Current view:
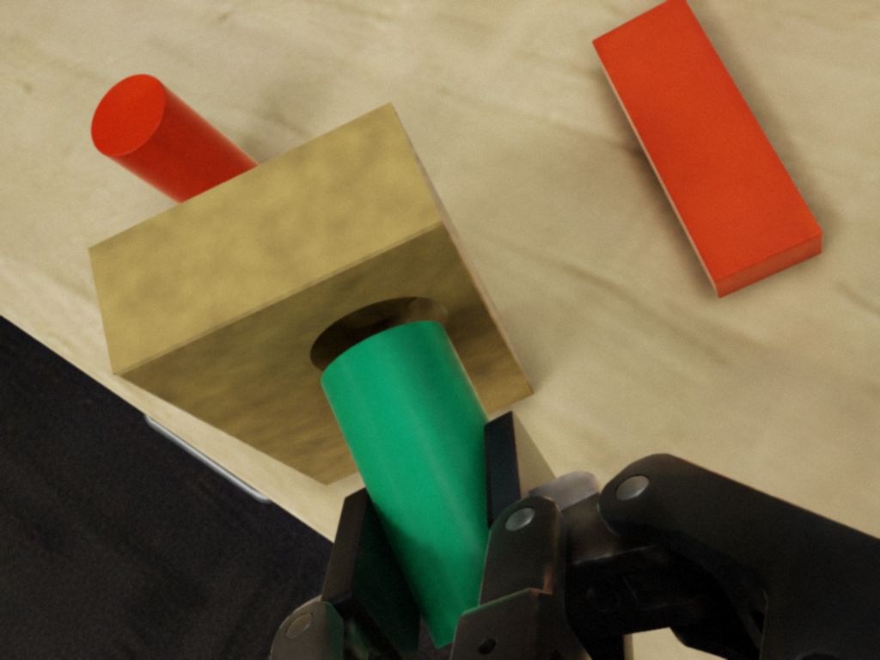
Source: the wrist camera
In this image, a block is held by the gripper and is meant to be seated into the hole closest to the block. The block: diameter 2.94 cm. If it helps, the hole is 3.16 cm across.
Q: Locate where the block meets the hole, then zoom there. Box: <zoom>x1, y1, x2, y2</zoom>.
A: <zoom>170, 170, 650, 650</zoom>
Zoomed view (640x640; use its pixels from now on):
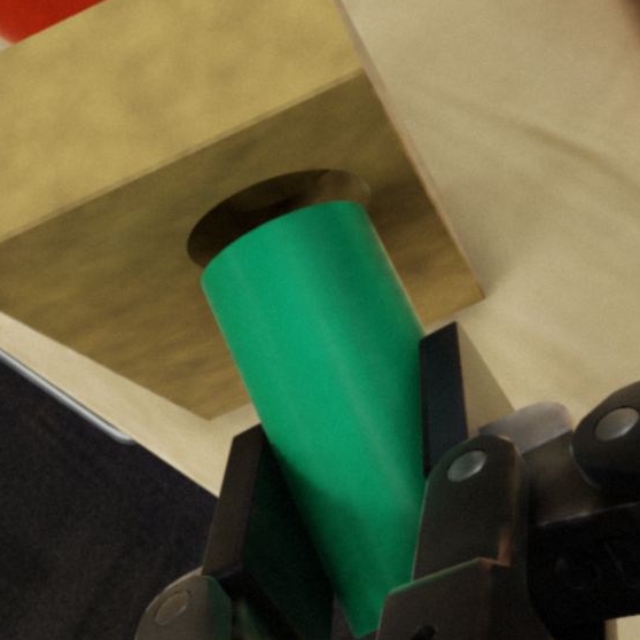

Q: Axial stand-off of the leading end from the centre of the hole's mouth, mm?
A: 4.1 mm

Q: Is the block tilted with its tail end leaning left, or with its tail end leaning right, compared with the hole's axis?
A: right

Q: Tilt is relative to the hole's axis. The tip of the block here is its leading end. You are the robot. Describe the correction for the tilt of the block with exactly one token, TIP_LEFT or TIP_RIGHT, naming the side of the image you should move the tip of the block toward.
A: TIP_RIGHT

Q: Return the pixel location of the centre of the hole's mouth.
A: [280, 224]

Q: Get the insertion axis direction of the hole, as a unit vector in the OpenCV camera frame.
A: [-0.33, -0.84, 0.43]

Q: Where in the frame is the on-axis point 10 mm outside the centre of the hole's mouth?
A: [299, 276]

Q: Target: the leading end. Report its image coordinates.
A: [283, 247]

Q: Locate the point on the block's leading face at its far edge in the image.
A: [292, 272]

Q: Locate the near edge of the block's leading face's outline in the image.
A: [273, 217]

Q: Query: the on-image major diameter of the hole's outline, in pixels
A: 192

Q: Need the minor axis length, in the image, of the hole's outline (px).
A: 86

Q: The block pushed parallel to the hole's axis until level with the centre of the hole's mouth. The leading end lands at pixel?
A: [276, 226]

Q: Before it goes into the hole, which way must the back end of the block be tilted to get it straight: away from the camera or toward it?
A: The back end must be tilted 7° toward the camera.

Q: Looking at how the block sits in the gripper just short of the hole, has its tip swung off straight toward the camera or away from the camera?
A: Its tip has swung 7° toward the camera.

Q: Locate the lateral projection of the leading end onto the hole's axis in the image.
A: [287, 245]
